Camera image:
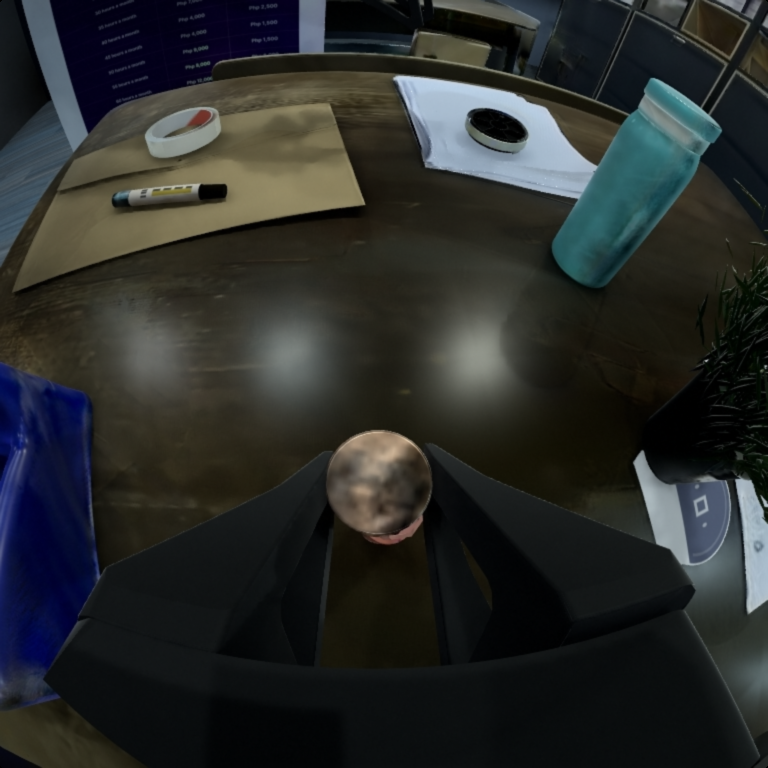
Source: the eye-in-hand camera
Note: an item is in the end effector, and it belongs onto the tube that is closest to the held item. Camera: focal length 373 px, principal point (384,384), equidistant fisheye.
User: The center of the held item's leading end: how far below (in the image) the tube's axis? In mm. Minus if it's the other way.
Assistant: -3.5
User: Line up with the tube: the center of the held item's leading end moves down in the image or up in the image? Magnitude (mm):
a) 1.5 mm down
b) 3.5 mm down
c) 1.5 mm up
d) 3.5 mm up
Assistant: b
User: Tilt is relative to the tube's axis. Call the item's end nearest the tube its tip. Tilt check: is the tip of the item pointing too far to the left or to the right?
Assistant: right
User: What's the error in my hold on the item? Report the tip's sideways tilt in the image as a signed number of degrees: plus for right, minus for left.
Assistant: 5°
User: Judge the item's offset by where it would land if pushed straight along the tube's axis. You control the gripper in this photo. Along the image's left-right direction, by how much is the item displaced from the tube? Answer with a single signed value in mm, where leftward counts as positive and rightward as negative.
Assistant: +10.1 mm
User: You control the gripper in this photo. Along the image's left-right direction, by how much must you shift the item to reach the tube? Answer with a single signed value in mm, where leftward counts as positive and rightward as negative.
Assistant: -10.1 mm
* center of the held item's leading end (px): (378,498)
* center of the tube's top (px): (397,514)
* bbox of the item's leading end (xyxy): [338, 460, 417, 537]
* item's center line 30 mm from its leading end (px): (378,484)
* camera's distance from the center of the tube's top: 15.0 cm
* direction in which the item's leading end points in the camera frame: [-0.02, 0.41, 0.91]
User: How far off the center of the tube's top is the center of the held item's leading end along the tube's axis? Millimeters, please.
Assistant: Can't tell exactly when looking along the axis: about 18 to 34 mm. A look from the side would help.
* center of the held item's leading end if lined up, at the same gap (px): (408,508)
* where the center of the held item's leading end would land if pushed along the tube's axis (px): (372,505)
